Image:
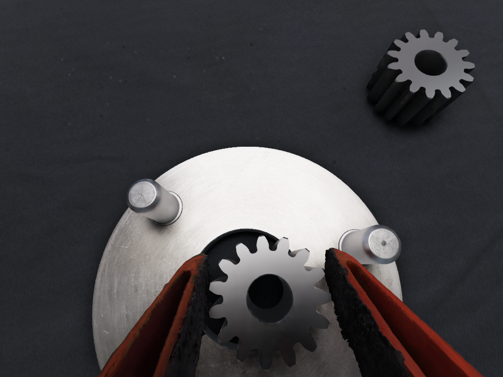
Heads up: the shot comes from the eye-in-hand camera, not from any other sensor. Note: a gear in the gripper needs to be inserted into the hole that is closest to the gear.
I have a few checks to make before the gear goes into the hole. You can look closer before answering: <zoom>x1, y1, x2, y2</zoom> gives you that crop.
<zoom>160, 137, 400, 377</zoom>
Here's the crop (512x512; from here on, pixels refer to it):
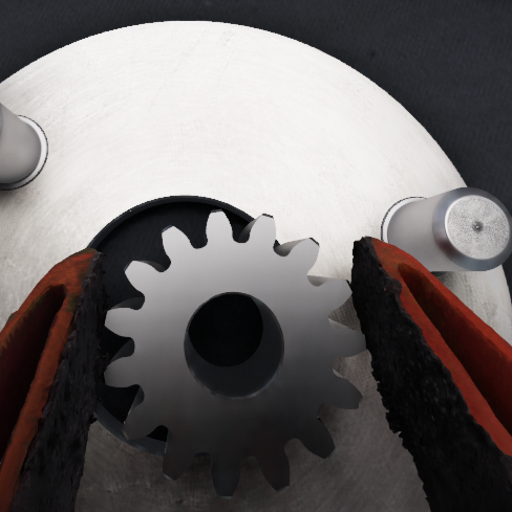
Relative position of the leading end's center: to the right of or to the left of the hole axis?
right
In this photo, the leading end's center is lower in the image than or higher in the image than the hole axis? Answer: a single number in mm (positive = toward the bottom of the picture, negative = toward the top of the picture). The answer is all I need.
1.3
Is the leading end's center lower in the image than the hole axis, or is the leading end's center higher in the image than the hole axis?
lower
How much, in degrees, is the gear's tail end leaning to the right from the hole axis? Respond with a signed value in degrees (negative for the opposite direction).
1
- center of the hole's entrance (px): (183, 317)
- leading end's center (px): (225, 325)
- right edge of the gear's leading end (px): (330, 325)
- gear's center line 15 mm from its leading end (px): (230, 335)
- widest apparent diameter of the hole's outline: 259 px
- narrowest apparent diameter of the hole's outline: 240 px
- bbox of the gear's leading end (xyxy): [122, 220, 329, 442]
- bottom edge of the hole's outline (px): (182, 456)
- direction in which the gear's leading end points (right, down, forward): [0.00, 0.27, 0.96]
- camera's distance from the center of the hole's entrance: 12.1 cm
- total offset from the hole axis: 8.7 mm
